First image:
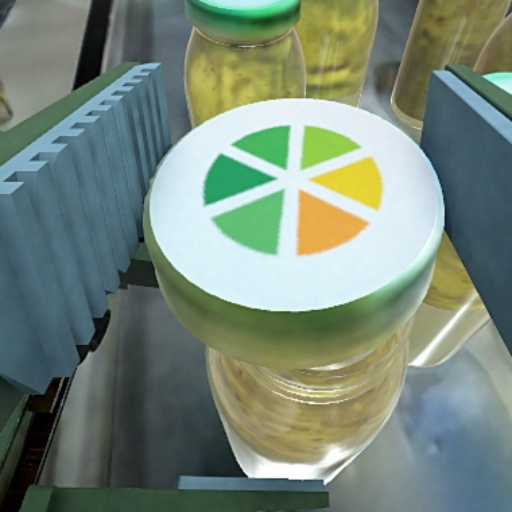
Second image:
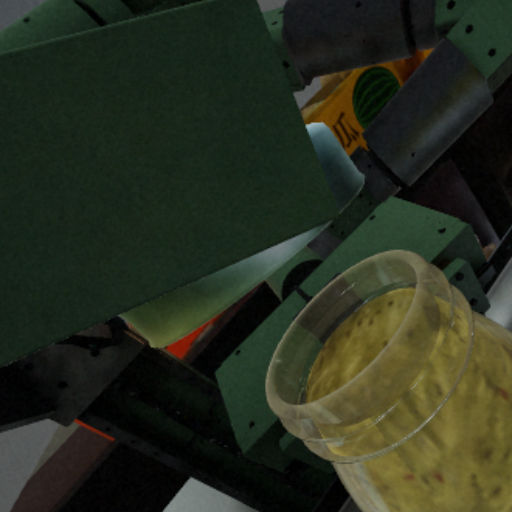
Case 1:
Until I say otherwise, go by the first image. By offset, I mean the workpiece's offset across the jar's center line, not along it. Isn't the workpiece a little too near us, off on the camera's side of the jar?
Yes
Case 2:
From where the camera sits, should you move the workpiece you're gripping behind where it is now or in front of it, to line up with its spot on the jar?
Behind
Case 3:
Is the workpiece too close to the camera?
Yes.
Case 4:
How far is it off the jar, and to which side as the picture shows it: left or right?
6.8 mm to the left
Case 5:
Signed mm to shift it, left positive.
-6.8 mm
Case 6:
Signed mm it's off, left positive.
6.8 mm
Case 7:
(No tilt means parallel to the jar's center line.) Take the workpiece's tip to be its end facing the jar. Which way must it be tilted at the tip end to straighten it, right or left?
left
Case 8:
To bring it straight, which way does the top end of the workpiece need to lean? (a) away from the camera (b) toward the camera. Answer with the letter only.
b
